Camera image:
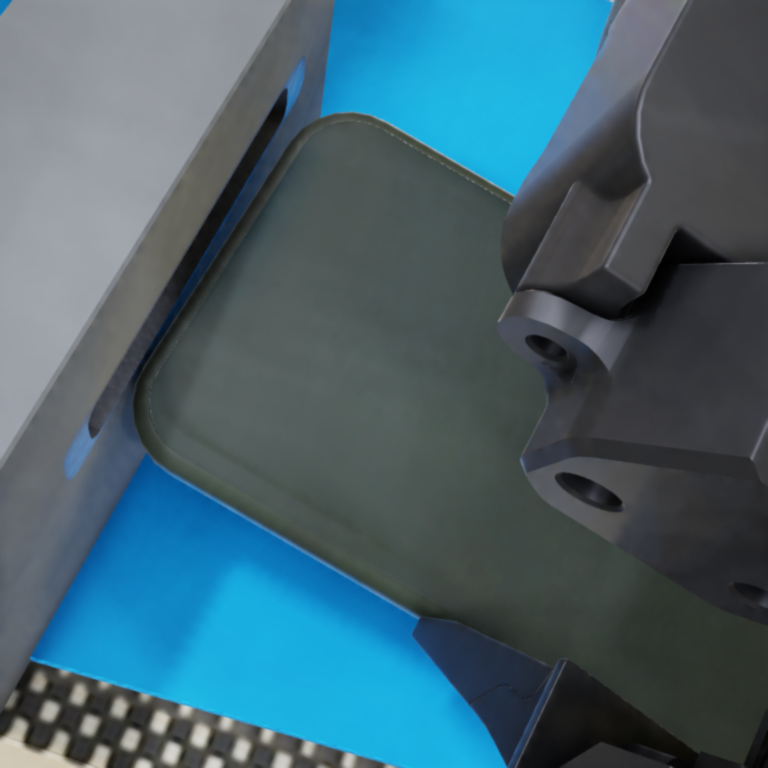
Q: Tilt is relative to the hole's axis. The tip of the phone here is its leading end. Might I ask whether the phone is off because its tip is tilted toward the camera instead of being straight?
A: Yes

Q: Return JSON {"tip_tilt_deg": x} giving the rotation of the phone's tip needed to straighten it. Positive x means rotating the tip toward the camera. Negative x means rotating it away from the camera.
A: {"tip_tilt_deg": -3}

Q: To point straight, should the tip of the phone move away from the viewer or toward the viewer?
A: away

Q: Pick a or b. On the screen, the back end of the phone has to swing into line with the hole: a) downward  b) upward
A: b

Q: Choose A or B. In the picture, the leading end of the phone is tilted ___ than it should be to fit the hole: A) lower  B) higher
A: B

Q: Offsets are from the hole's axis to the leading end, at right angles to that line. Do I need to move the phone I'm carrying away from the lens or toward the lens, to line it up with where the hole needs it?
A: I need to move it toward the lens.

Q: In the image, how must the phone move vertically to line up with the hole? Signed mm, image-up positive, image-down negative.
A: -1.3 mm

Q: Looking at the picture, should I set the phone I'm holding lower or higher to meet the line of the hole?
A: lower

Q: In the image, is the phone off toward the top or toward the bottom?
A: Top
